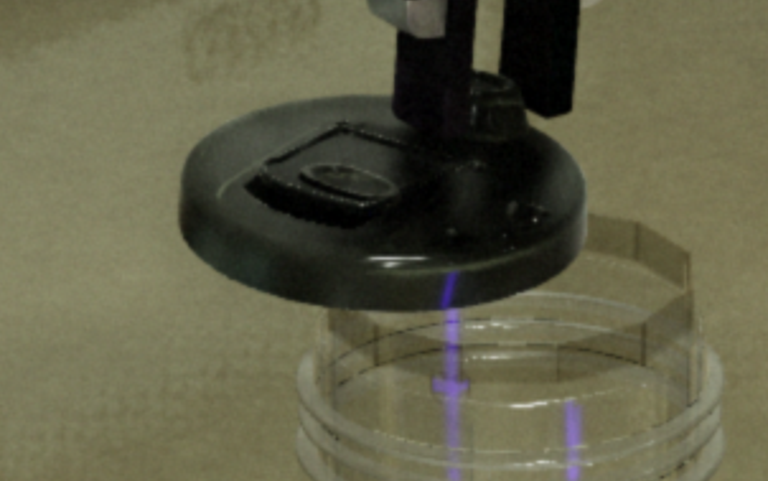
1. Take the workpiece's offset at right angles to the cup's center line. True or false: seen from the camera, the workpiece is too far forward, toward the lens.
False
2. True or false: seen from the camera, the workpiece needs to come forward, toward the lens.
True
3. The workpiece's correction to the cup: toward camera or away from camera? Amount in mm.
Toward camera, 6.9 mm.
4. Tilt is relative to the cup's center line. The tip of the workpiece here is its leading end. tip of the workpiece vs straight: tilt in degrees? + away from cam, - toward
+3°
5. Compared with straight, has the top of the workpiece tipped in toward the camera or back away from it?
It has tipped 3 degrees in toward the camera.
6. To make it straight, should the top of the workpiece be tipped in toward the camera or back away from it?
It should be tipped 3 degrees back away from the camera.
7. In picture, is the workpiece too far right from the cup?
No
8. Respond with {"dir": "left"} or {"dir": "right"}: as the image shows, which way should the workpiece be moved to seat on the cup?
{"dir": "right"}
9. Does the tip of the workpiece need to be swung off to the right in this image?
Yes.
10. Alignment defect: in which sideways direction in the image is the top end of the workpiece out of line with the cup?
Right
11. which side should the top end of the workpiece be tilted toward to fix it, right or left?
left
